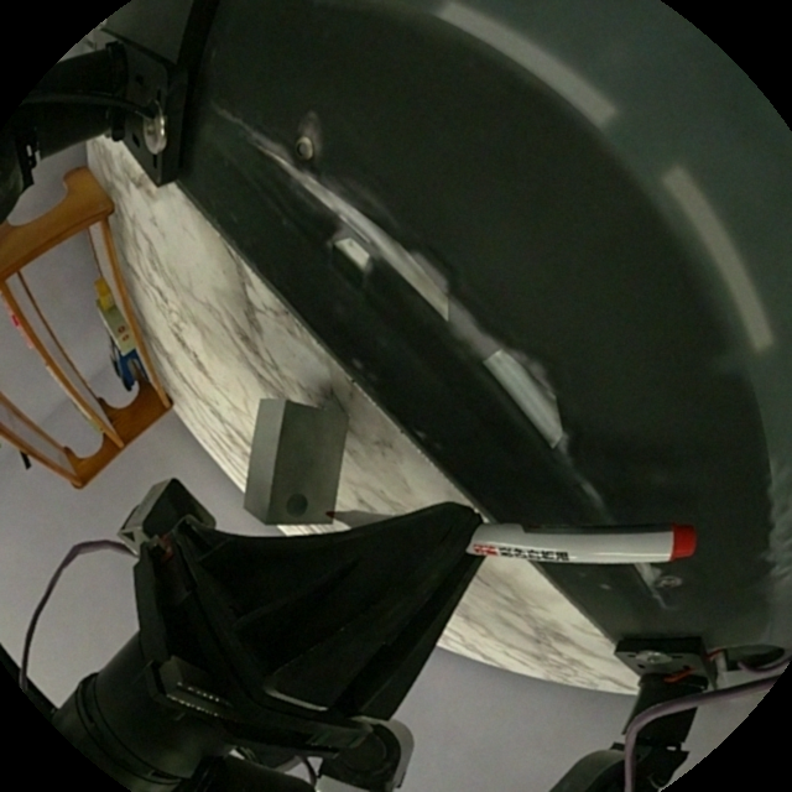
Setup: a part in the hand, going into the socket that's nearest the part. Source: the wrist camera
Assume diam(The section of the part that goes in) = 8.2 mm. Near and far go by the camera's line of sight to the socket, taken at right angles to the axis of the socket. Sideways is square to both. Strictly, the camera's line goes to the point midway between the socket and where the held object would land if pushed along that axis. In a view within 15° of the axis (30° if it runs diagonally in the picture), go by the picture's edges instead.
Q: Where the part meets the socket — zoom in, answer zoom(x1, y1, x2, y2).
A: zoom(260, 420, 410, 570)
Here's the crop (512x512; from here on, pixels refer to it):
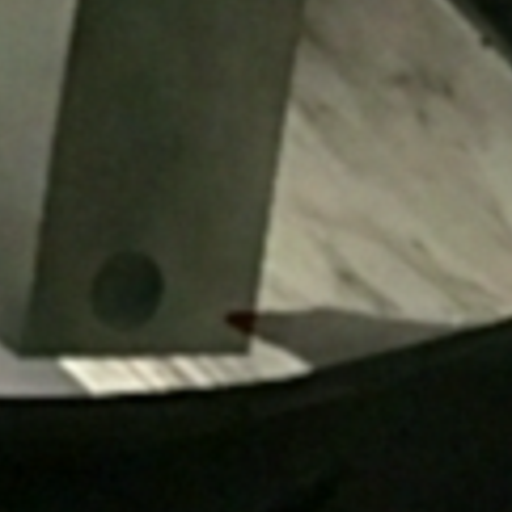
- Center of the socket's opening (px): (127, 291)
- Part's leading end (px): (227, 318)
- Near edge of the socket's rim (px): (95, 275)
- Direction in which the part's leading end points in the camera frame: [-0.83, 0.08, 0.56]
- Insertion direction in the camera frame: [-0.73, 0.00, 0.68]
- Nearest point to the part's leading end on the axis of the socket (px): (218, 337)
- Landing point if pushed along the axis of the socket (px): (135, 274)
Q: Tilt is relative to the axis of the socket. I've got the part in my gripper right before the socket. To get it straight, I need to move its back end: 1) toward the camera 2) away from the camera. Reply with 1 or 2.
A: 1
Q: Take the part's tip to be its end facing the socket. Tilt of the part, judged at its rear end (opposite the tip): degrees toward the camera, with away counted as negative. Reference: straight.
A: -4°
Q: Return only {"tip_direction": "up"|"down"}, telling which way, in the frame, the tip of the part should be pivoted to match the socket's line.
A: {"tip_direction": "up"}
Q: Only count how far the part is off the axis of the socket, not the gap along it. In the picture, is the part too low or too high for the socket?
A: It's too high in the picture.
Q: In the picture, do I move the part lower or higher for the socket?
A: Move it lower in the picture.
